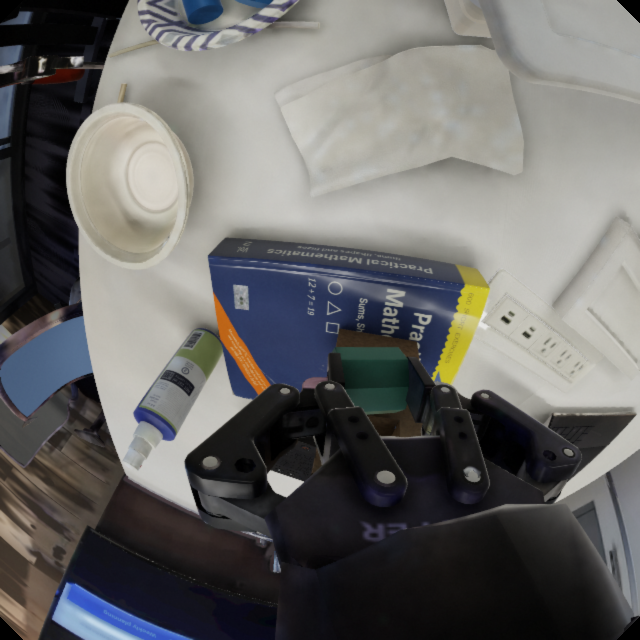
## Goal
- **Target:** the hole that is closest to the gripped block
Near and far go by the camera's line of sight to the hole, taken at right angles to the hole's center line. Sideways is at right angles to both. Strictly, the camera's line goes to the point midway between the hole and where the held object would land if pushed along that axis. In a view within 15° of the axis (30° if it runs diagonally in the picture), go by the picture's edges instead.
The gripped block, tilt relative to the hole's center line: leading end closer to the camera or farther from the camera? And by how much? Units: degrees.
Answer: 15° closer

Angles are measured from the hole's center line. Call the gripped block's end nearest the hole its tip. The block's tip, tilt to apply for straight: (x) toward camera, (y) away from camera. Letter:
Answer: y

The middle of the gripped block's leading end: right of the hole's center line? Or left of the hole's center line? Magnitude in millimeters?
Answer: 10.3 mm left

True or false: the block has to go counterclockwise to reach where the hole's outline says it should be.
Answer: False.

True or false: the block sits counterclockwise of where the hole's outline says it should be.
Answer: True.

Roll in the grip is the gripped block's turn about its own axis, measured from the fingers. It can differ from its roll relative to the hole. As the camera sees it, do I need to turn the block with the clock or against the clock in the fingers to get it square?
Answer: with

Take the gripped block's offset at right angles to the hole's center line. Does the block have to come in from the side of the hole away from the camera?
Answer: Yes

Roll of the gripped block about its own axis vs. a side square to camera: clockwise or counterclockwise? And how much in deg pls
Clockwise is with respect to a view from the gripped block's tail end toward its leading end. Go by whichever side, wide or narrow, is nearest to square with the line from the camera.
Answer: 21° counterclockwise

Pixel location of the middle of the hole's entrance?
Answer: [367, 440]

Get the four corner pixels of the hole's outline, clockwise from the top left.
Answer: [337, 410], [399, 419], [399, 473], [328, 463]

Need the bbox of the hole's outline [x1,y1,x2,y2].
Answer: [328, 410, 399, 473]

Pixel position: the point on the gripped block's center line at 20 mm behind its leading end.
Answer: [367, 379]

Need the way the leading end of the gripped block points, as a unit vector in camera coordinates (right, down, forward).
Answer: [-0.08, 0.93, 0.35]

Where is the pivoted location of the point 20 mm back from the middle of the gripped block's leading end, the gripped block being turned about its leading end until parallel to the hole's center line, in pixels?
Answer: [368, 386]

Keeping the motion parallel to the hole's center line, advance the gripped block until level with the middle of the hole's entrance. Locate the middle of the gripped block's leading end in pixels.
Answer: [358, 417]
